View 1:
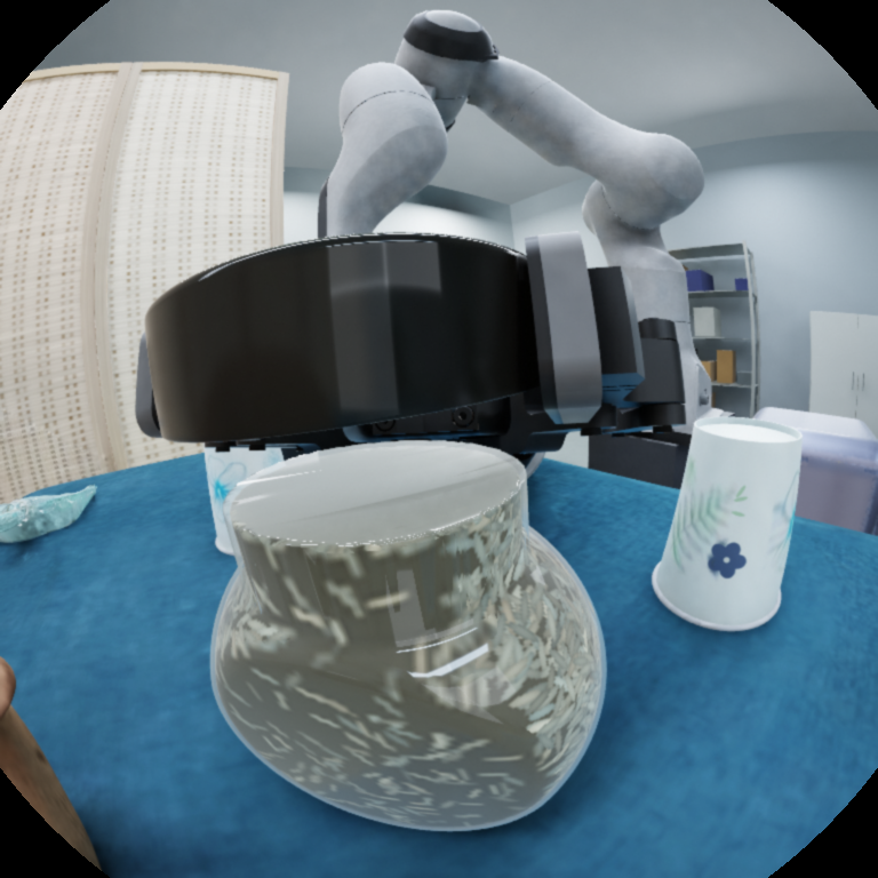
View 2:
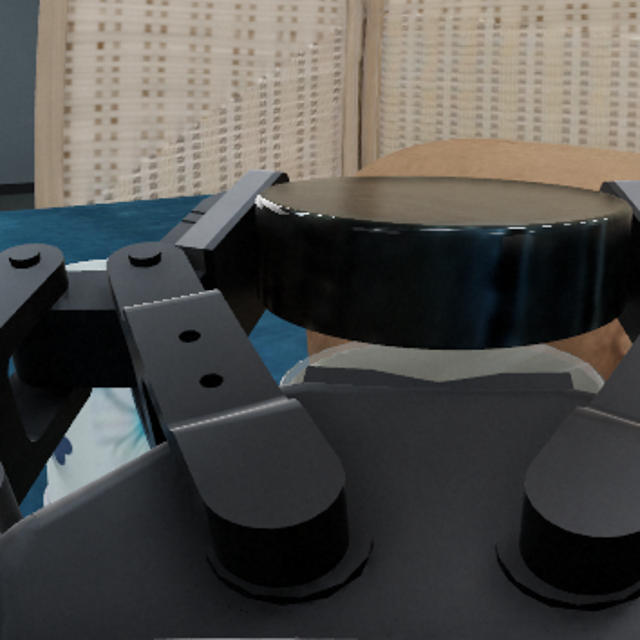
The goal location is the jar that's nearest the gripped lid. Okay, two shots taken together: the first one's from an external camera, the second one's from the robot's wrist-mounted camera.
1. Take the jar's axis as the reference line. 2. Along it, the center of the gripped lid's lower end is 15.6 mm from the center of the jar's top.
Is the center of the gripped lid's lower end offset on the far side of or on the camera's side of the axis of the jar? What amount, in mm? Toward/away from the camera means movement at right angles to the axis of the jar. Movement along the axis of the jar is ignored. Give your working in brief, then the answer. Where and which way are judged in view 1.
View 1: leading end at (353, 393), jar at (371, 472)
View 2: leading end at (441, 291), jar at (442, 381)
Let g be the gap along the axis, d the offset away from view 1's camera, and s the offset to the right in view 1
s ≈ -1.6 mm
In view 1 it looks 13.8 mm out along the axis: 0.96 g + 0.29 d = 13.8
In view 2 it looks 16.0 mm out along the axis: 0.93 g - 0.35 d - 0.16 s = 16.0
Solving: g = 15.5 mm, d = -3.8 mm
Answer: camera's side, 3.8 mm
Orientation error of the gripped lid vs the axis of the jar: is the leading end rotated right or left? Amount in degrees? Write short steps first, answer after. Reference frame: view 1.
Leading end at (353, 393)
10 mm back along its center line: (345, 336)
If it were straight, that would be at (347, 335)
The difference has a component of 1.6 px left
At about 5.87 px/mm, that's 1.6 / 5.87 = 0.3 mm
Its top leans asin(0.3 / 10) = 2° that way, so its leading end points right
Answer: right, 2°
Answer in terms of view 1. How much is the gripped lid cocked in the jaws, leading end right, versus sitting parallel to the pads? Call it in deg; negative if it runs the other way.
0
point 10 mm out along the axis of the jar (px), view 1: (365, 421)
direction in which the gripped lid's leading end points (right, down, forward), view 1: [0.10, 0.97, 0.23]
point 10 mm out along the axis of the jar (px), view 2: (442, 329)
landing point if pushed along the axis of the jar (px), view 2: (441, 373)
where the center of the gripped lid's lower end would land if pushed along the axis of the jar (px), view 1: (363, 480)
